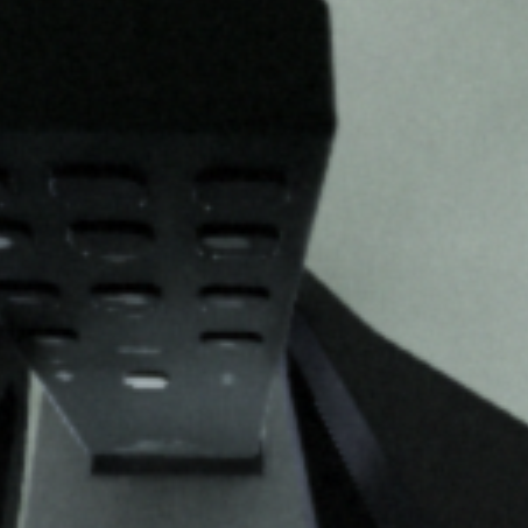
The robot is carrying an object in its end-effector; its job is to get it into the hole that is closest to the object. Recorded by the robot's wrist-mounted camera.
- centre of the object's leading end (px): [172, 423]
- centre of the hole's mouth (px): [175, 434]
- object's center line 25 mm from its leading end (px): [168, 397]
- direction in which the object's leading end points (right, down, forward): [-0.01, 0.53, 0.85]
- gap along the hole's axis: 9 mm
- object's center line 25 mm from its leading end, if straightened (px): [165, 381]
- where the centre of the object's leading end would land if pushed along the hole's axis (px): [175, 436]

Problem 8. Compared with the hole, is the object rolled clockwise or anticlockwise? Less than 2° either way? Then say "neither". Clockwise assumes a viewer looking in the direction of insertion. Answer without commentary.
neither

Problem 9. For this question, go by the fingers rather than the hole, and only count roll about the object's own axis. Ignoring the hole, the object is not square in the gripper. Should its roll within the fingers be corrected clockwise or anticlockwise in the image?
Anticlockwise

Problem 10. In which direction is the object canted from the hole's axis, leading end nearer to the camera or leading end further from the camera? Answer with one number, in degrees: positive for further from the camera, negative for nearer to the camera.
8

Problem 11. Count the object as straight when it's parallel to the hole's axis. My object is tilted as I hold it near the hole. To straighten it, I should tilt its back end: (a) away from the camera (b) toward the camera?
a
